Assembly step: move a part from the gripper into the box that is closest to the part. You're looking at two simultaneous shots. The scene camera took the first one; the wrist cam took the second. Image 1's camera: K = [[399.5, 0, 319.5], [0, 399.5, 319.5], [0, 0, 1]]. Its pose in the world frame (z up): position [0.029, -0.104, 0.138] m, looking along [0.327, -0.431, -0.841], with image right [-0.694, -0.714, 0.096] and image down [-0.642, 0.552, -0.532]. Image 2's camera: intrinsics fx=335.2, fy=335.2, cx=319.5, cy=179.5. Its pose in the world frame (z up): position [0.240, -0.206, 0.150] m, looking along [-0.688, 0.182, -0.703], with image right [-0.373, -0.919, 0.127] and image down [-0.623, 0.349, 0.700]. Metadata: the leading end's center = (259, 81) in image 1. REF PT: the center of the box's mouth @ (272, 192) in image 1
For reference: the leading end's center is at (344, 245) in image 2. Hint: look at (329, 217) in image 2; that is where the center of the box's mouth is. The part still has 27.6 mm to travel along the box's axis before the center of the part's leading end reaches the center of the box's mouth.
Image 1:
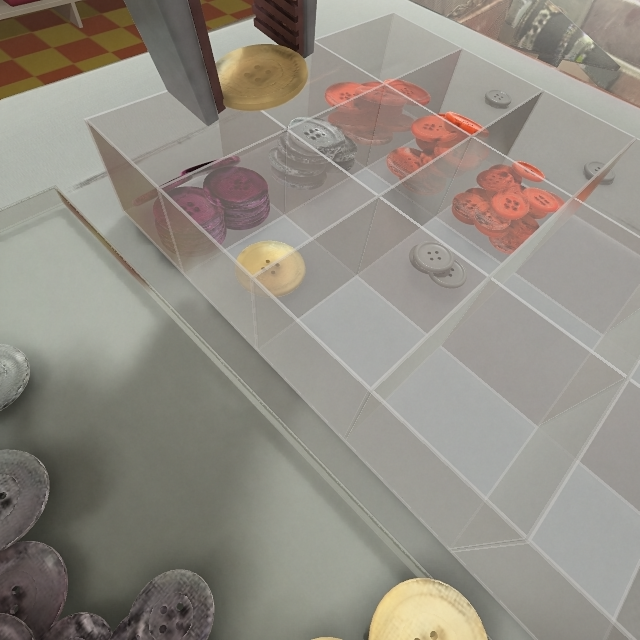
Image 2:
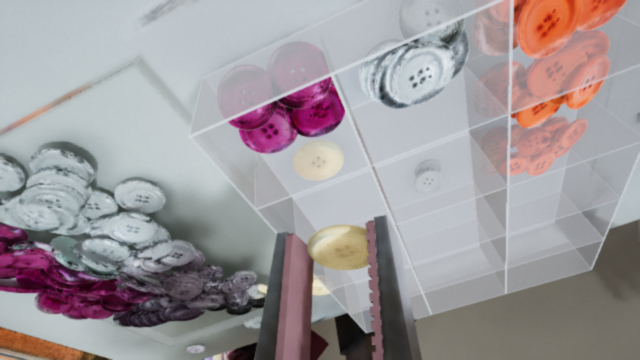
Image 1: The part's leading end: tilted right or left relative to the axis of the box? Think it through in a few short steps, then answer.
Leading end at (259, 81)
10 mm back along its center line: (251, 46)
If it were straight, that would be at (257, 44)
The difference has a component of 6.0 px left
At about 3.64 px/mm, that's 6.0 / 3.64 = 1.6 mm
Its rear end leans asin(1.6 / 10) = 9° that way, so its leading end points right
Answer: right
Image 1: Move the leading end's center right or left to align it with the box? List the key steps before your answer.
Leading end at (259, 81), box at (272, 192)
Gap along the axis ≈ 27.6 mm
Pushed straight in, it lands at (261, 161)
Its miss has a component of 9.9 px left
Scale that way ≈ 2.9 px/mm
Offset = 9.9 / 2.9 = 3.4 mm
Answer: right
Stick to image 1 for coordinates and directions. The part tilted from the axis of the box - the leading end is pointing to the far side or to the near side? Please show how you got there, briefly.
If it were straight, the part would be seen about 63° from end-on
It's seen about 60° from end-on
Its rear end leans 63 - 60 = 3° to the near side, so its leading end points to the far side
Answer: far side
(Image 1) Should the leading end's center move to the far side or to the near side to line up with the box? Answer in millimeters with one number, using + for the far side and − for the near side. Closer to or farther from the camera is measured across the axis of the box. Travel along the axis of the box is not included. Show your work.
Image 1: leading end at (259, 81), box at (272, 192)
Image 2: leading end at (344, 245), box at (329, 217)
Let g be the gap along the axis, d the offset away from image 1's camera, and s the offset to the right in image 1
s ≈ -3.4 mm
In image 1 it looks 31.4 mm out along the axis: 0.76 g + 0.65 d + 0.01 s = 31.4
In image 2 it looks 11.9 mm out along the axis: 0.79 g - 0.56 d + 0.26 s = 11.9
Solving: g = 27.6 mm, d = 16.1 mm
Answer: -16.1
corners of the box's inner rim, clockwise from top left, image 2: (256, 209), (369, 167), (393, 225), (299, 257)
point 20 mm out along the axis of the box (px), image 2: (336, 252)
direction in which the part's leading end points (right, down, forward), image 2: [0.05, -0.71, 0.70]
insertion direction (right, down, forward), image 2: [-0.13, -0.70, 0.70]
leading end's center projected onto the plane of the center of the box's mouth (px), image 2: (333, 195)
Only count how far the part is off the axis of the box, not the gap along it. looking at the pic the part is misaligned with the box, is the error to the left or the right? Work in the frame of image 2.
to the right
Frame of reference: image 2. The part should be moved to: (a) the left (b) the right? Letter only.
a
